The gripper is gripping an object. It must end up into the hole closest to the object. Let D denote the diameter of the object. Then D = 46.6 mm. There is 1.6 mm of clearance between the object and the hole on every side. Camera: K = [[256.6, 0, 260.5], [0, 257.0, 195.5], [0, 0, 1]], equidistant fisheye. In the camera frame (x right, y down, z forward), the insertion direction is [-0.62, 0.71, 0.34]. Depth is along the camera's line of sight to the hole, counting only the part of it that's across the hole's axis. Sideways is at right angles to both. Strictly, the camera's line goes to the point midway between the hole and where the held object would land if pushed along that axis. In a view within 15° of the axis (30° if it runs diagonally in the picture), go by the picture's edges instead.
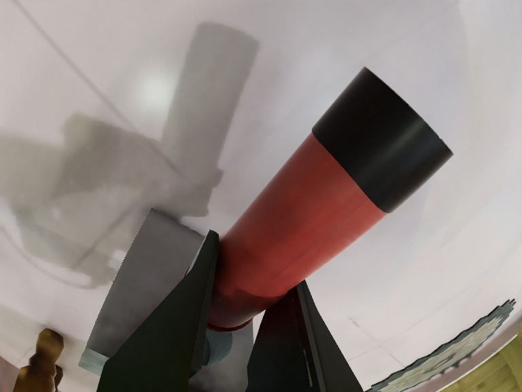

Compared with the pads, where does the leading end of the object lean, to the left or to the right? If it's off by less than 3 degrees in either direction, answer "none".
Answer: none
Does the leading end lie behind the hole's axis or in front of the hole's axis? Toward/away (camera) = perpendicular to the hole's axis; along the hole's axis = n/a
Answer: Behind
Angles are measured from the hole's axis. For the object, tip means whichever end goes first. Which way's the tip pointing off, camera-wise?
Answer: Away from the camera.
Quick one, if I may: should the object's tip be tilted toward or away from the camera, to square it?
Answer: Toward
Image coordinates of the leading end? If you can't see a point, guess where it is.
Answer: [220, 293]
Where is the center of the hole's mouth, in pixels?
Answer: [197, 326]
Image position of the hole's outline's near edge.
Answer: [170, 349]
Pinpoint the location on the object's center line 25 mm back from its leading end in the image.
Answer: [239, 276]
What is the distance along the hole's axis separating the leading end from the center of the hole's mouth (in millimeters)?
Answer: 22 mm
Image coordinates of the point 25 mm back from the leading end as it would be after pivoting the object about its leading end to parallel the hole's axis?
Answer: [246, 269]
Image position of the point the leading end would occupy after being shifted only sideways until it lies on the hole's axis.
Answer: [216, 309]
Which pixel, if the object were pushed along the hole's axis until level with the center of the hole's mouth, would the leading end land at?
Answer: [201, 311]
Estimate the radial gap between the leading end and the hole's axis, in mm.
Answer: 12 mm
